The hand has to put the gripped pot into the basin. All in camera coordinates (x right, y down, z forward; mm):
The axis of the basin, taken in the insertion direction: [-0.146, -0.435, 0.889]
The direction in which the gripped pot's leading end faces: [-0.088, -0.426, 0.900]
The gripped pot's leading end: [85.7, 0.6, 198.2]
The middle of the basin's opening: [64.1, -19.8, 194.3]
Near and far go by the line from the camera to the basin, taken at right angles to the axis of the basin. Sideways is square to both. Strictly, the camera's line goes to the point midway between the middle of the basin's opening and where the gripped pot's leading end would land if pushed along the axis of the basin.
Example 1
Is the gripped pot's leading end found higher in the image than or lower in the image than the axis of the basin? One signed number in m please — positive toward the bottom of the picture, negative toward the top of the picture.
0.0034
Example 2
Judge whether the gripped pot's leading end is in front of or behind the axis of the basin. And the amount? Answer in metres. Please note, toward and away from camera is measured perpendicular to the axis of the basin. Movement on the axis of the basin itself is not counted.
0.0285 m behind
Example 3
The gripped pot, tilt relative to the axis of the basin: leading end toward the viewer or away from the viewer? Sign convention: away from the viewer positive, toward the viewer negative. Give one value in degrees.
3
